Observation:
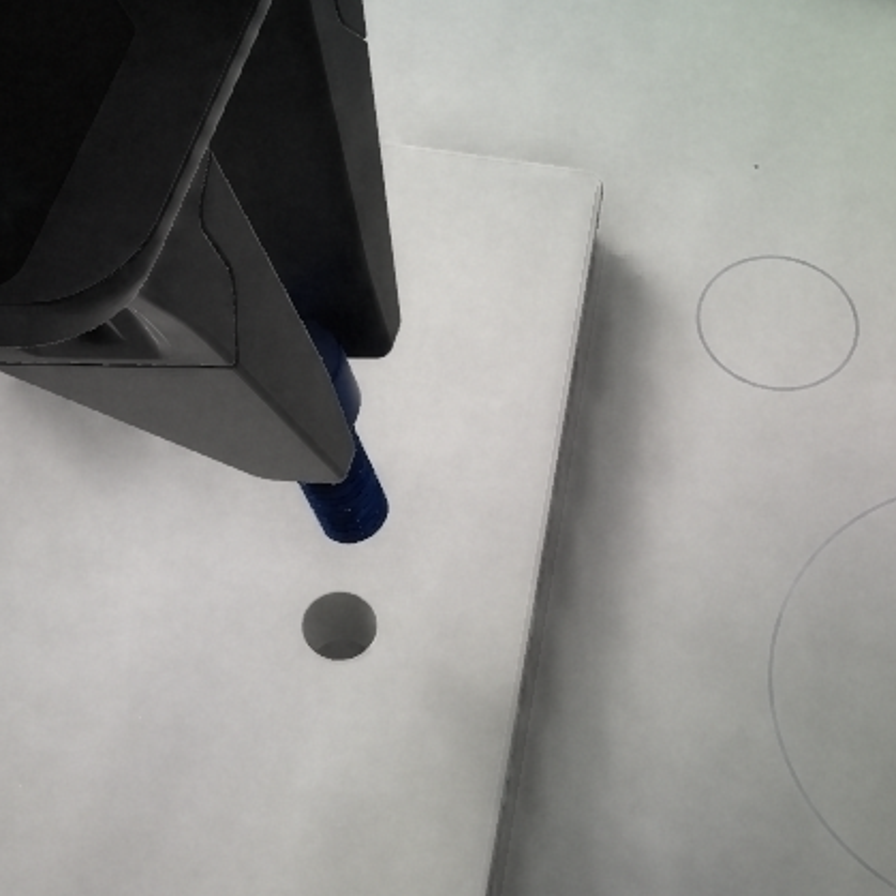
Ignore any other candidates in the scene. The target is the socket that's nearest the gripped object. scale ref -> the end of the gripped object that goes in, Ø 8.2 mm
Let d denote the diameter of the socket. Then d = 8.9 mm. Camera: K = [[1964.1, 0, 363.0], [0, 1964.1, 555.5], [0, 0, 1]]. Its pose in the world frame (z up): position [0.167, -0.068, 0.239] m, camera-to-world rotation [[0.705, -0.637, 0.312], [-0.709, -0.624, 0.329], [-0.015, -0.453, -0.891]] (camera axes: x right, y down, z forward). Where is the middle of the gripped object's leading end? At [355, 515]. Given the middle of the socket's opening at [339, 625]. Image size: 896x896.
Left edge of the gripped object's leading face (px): [320, 521]
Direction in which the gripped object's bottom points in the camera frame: [0.25, 0.52, 0.81]
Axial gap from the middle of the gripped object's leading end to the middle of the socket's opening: 0.0201 m
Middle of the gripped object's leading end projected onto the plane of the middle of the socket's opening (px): [358, 591]
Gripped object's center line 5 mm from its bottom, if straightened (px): [354, 494]

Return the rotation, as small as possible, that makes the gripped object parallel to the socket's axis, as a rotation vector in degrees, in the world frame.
[14, 6, 0]

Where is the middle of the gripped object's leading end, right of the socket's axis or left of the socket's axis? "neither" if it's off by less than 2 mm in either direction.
Right

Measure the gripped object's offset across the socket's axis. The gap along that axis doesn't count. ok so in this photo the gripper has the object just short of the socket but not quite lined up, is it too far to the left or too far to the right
too far to the right

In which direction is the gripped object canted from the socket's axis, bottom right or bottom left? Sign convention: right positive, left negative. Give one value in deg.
14

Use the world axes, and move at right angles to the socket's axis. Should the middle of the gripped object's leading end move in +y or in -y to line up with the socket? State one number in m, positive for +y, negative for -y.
-0.0016

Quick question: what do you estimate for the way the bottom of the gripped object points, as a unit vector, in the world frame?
[0.10, -0.24, -0.97]

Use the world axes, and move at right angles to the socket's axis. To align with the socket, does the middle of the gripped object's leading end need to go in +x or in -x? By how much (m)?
0.0049 m -x

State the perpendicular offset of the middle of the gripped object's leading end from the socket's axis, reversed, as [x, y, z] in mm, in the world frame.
[-4.9, -1.6, 0.0]

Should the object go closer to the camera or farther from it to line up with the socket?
Closer

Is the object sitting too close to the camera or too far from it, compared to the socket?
Too far
